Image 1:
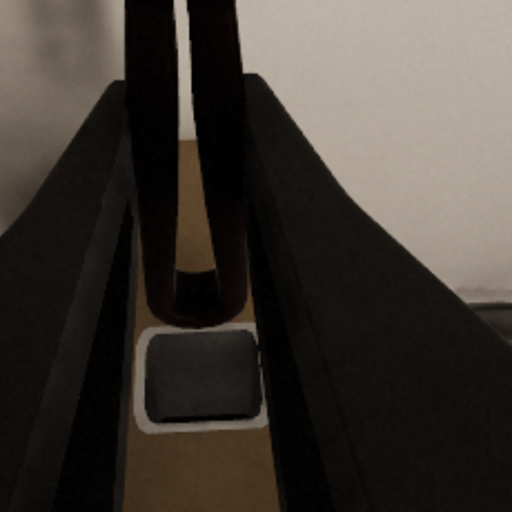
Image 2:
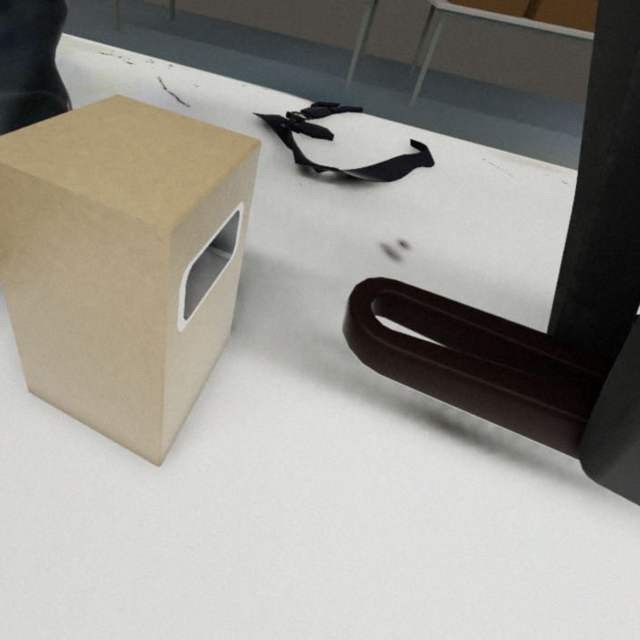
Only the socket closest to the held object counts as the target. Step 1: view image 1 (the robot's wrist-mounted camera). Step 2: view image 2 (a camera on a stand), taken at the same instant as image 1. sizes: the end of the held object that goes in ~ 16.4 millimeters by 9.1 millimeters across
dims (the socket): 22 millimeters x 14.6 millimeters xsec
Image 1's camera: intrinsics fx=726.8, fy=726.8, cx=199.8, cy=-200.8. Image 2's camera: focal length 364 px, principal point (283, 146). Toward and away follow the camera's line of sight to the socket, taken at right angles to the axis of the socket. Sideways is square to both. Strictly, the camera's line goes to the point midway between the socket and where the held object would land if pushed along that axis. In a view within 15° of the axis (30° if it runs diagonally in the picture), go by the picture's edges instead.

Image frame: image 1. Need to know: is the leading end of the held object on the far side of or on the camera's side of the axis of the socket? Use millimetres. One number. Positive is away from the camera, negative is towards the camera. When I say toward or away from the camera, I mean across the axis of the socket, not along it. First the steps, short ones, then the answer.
Image 1: leading end at (198, 307), socket at (202, 374)
Image 2: leading end at (345, 306), socket at (214, 261)
Let g be the gap along the axis, d the offset away from image 1's camera, and s the offset to the right in image 1
s ≈ -0.2 mm
In image 1 it looks 9.0 mm out along the axis: 0.39 g + 0.92 d = 9.0
In image 2 it looks 26.1 mm out along the axis: 0.96 g + 0.22 d - 0.19 s = 26.1
Solving: g = 27.6 mm, d = -1.9 mm
So: -1.9
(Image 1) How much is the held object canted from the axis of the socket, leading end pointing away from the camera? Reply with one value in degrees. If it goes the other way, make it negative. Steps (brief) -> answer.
If it were straight, the held object would be seen about 26° from end-on
It's seen about 26° from end-on
Its tail end leans 26 - 26 = 0°
So: 0
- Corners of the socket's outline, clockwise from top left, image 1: (146, 334), (256, 329), (264, 418), (143, 424)
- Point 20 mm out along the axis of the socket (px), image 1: (200, 318)
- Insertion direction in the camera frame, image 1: [0.02, 0.88, 0.48]
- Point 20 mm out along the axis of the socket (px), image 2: (304, 298)
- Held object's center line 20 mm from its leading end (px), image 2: (454, 349)
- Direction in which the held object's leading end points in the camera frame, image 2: [-0.93, -0.28, 0.22]
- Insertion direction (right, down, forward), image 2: [-0.93, -0.30, 0.22]
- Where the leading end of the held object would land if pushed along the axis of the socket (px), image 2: (215, 253)
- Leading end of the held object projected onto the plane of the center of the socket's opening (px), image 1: (201, 386)
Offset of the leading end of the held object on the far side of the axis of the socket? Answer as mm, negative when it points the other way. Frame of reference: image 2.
-1.3
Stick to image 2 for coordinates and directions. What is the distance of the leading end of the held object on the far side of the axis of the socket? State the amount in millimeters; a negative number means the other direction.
-1.3
